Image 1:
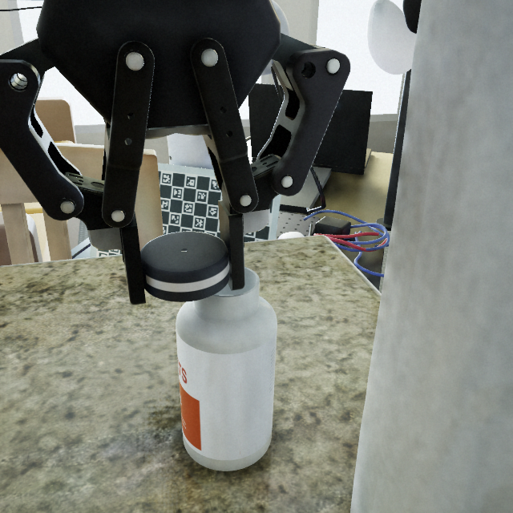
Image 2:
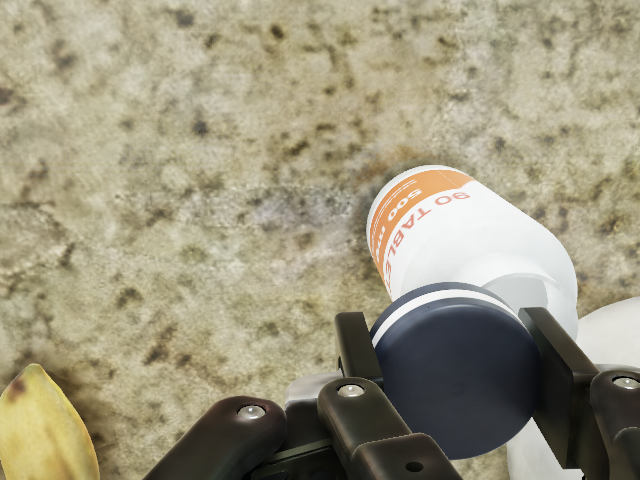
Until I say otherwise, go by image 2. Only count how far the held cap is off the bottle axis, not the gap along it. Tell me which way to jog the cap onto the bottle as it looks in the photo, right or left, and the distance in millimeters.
Right, 19 millimeters

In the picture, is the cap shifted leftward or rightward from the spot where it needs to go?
It's shifted leftward.

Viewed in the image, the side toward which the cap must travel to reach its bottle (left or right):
Right

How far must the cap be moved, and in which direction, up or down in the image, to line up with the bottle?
4 mm up

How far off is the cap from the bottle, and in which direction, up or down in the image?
4 mm down

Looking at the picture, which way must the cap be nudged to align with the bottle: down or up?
Up

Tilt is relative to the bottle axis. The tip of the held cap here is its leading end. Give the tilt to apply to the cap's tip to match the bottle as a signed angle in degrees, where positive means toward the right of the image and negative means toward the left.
-1.7°

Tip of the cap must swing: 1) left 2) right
1

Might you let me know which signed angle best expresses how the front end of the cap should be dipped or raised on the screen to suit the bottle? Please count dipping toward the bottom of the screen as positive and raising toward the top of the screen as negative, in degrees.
+2.1°

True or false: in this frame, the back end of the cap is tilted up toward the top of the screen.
False
